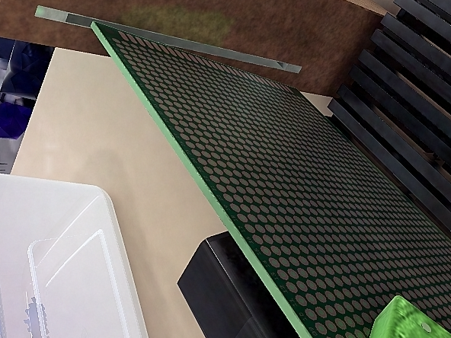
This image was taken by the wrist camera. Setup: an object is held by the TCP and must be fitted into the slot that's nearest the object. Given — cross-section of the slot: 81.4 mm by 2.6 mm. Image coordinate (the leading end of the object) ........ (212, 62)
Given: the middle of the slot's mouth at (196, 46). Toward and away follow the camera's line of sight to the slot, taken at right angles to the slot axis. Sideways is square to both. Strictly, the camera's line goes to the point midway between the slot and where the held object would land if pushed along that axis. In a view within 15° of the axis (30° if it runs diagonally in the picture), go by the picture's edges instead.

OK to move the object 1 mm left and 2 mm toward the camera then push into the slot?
No. Twist the object 6° counterclockwise, as seen from its tail end. Then make that move, and slide it straight in.
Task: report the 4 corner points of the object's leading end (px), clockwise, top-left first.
(92, 20), (296, 88), (294, 91), (89, 25)
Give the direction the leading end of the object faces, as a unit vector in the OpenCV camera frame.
[-0.54, -0.60, 0.59]
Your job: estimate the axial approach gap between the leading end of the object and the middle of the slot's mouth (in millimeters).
9 mm
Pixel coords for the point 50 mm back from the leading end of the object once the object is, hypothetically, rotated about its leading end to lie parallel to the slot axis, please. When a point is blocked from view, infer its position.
(304, 171)
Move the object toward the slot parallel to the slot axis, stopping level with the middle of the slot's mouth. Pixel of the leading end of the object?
(200, 48)
